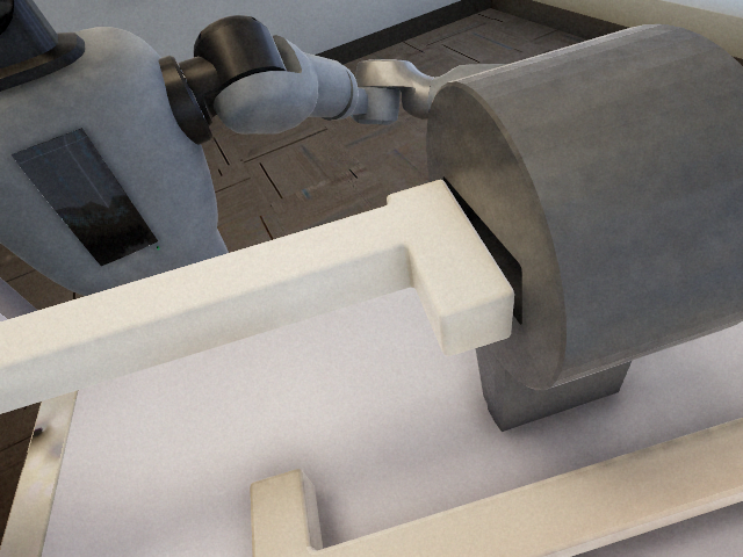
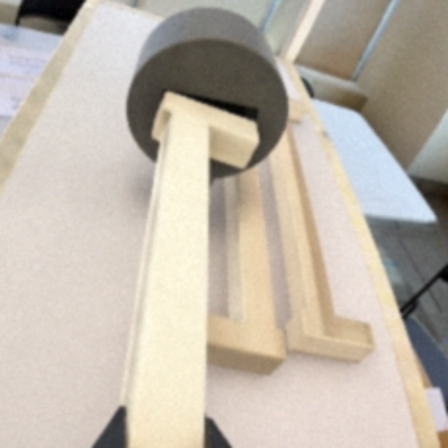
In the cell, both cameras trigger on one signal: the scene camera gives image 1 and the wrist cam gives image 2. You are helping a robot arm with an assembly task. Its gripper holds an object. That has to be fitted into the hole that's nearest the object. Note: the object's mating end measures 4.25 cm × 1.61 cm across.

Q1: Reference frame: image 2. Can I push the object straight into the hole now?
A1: Not yet. Twist the object 8.3 degrees counterclockwise, as seen from its tail end. Shift the object 1 mm right and 2 mm toward the camera. Then guide it straight in.
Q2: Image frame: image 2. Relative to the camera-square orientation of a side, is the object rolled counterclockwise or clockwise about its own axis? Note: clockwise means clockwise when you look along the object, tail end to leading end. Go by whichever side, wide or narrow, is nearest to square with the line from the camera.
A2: Clockwise
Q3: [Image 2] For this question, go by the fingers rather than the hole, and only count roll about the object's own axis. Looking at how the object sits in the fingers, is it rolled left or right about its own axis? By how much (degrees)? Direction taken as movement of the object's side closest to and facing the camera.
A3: 10.8 degrees right
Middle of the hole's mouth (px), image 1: (477, 242)
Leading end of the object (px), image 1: (475, 250)
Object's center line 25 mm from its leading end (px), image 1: (376, 281)
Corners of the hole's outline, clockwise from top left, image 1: (442, 174), (522, 266), (521, 327), (448, 226)
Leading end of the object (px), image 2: (205, 120)
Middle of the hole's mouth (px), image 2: (207, 115)
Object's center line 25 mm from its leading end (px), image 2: (205, 153)
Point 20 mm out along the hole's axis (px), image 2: (208, 140)
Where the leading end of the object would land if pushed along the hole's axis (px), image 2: (205, 119)
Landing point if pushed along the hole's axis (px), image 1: (477, 250)
